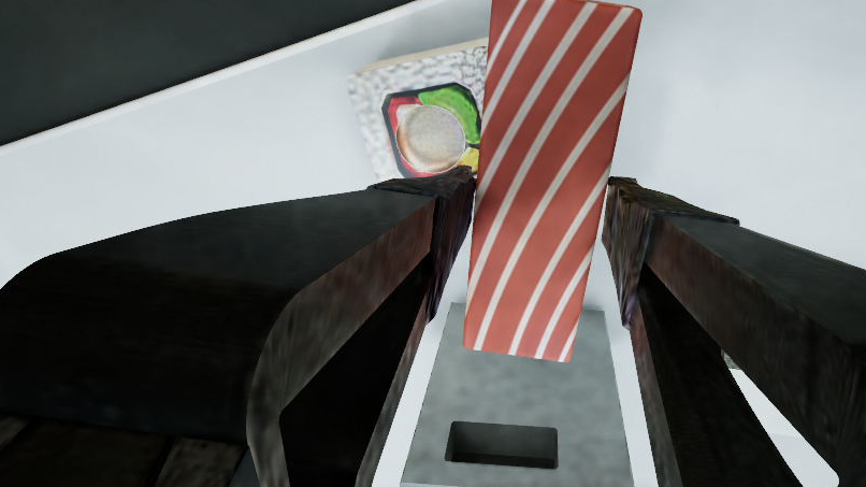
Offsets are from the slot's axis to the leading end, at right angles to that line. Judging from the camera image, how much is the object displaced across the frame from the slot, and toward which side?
2.8 mm toward the right
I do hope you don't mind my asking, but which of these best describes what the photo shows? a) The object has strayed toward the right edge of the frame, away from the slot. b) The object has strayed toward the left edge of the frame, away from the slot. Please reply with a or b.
a
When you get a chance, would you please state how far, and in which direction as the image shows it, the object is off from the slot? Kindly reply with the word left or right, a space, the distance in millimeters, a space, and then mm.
right 2.8 mm
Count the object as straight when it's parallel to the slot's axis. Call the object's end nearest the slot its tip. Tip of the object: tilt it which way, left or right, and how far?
5° to the right
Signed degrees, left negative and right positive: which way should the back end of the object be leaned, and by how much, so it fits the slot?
-5°
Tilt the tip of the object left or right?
Right
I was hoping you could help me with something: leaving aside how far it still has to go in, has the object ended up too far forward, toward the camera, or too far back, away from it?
back
